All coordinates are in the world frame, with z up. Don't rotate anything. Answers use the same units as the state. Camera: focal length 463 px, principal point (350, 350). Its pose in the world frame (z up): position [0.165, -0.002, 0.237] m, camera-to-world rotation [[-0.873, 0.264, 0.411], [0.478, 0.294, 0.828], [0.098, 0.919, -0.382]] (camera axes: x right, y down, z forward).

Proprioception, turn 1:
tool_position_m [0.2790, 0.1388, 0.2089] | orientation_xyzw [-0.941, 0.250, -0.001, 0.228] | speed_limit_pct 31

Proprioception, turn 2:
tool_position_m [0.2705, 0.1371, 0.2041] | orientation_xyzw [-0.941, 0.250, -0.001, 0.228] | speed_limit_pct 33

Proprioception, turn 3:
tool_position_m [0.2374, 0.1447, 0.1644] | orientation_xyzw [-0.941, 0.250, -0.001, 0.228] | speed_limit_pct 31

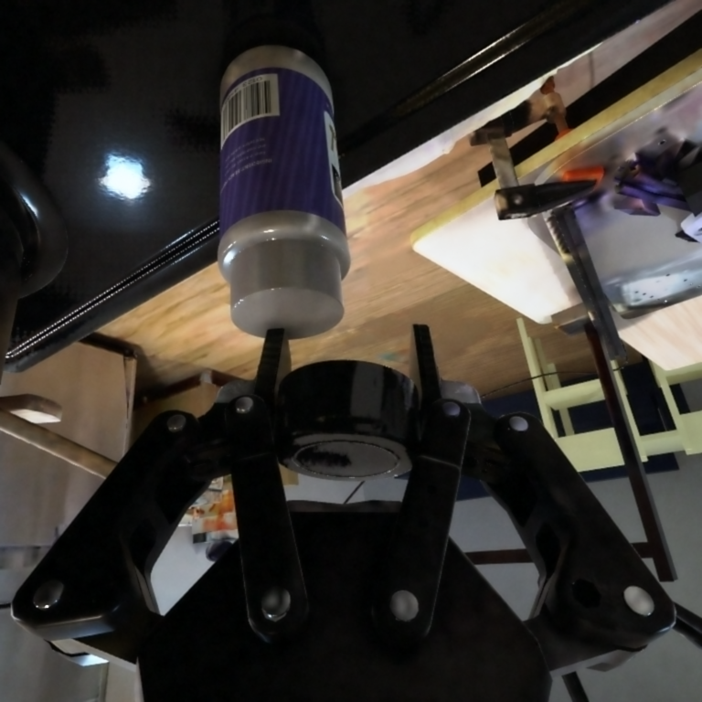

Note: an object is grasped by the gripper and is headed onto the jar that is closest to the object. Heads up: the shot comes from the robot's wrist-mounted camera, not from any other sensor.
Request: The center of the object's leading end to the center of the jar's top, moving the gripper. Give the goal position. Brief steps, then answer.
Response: Now at [0.2374, 0.1447, 0.1644]
Move by [0.0153, -0.0091, -0.0298]
x: 0.2374 + 0.0153 = 0.2527
y: 0.1447 - 0.0091 = 0.1356
z: 0.1644 - 0.0298 = 0.1346
=> [0.2527, 0.1356, 0.1346]
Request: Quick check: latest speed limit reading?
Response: 31%
